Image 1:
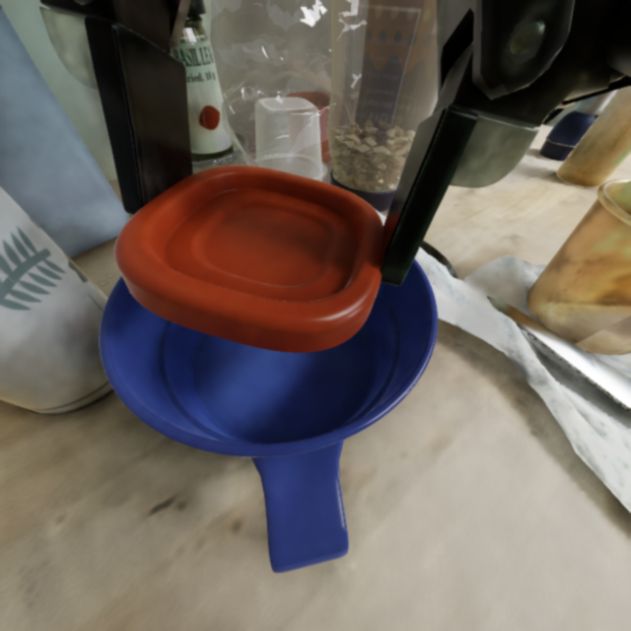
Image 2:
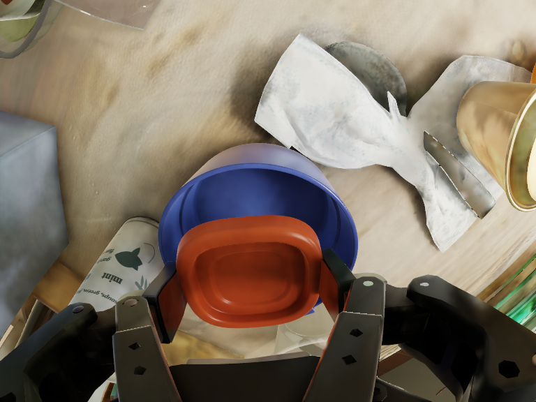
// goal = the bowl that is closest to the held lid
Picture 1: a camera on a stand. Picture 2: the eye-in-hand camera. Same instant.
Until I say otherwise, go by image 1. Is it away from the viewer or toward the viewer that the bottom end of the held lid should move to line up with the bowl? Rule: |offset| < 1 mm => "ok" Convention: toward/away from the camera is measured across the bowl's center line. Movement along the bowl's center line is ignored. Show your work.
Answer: Image 1: leading end at x=270, y=248, bowl at x=278, y=278
Image 2: leading end at x=251, y=275, bowl at x=256, y=260
Let g be the gap along the axis, d the offset away from image 1's camera, and s the offset to the right in image 1
s ≈ -1.4 mm
In image 1 it looks 9.2 mm out along the axis: 0.74 g + 0.68 d + 0.01 s = 9.2
In image 2 it looks 7.3 mm out along the axis: 0.68 g - 0.62 d - 0.39 s = 7.3
Solving: g = 11.2 mm, d = 1.4 mm
Final answer: toward
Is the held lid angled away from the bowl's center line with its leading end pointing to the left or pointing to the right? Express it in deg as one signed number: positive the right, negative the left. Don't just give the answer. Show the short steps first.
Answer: Leading end at x=270, y=248
10 mm back along its center line: x=270, y=218
If it were straight, that would be at x=267, y=218
The difference has a component of 3.7 px to the right
At about 3.69 px/mm, that's 3.7 / 3.69 = 1.0 mm
Its tail end leans asin(1.0 / 10) = 6° that way, so its leading end points to the left
Final answer: -6
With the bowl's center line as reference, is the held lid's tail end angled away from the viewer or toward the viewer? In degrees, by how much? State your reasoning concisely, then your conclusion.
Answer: If it were straight, the held lid would be seen about 54° from end-on
It's seen about 52° from end-on
Its tail end leans 54 - 52 = 2° toward the viewer, so its leading end points away from the viewer
Final answer: 2 degrees toward
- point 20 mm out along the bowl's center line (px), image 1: x=272, y=224
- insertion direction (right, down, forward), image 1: [-0.04, 0.62, 0.78]
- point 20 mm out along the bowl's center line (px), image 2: x=253, y=289
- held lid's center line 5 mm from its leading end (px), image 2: x=251, y=282
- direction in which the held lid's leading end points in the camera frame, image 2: [-0.08, -0.49, 0.87]
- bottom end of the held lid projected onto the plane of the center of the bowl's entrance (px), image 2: x=252, y=259
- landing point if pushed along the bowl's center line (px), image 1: x=274, y=276
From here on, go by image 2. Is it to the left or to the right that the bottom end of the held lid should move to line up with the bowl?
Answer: right
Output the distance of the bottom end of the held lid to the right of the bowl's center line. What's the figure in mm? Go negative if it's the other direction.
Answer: -1.9
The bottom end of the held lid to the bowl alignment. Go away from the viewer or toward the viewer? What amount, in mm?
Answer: 0.4 mm away
